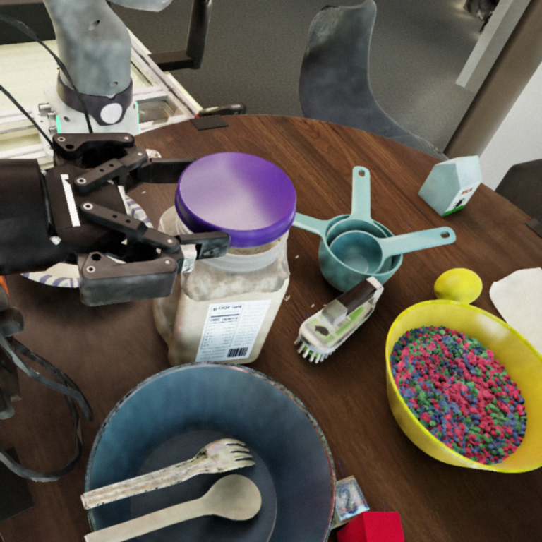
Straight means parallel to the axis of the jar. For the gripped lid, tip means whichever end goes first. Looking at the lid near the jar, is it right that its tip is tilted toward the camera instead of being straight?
No

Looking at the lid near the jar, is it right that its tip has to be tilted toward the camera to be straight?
Yes

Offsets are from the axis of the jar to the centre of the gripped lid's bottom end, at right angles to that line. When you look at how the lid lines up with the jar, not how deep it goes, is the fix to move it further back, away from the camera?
No

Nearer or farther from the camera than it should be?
farther

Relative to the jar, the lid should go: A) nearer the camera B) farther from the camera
A

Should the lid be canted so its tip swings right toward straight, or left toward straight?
Left

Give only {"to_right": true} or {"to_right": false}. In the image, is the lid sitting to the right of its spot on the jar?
{"to_right": false}

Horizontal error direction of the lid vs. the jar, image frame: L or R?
L

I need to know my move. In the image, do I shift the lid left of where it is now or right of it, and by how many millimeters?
Right of it, 1.8 mm
